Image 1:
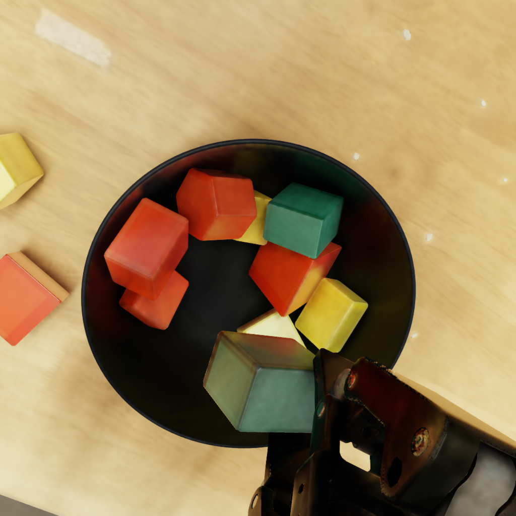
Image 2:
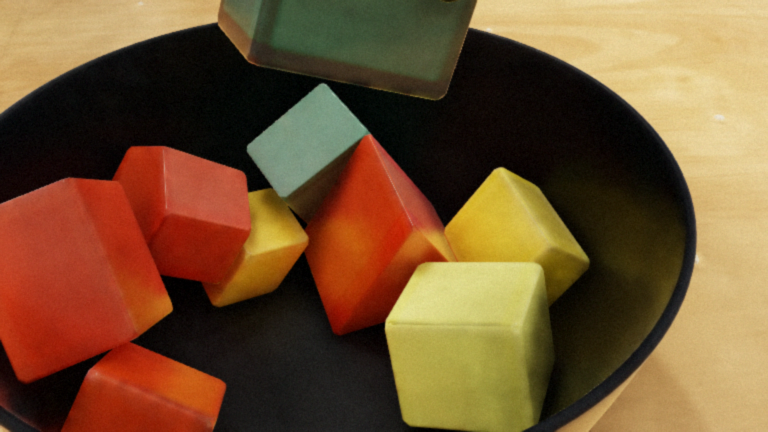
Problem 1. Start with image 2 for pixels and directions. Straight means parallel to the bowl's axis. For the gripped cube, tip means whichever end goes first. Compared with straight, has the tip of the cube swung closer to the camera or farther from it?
closer
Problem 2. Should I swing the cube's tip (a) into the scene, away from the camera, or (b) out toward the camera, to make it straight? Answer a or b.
a
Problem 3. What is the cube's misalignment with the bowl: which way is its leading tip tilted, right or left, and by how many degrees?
Left, 18 degrees
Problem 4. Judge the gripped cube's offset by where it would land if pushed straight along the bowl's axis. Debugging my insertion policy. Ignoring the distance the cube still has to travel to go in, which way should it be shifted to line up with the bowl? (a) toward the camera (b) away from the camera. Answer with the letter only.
b
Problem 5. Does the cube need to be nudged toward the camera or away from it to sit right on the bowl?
Away from it
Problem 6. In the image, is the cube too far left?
No
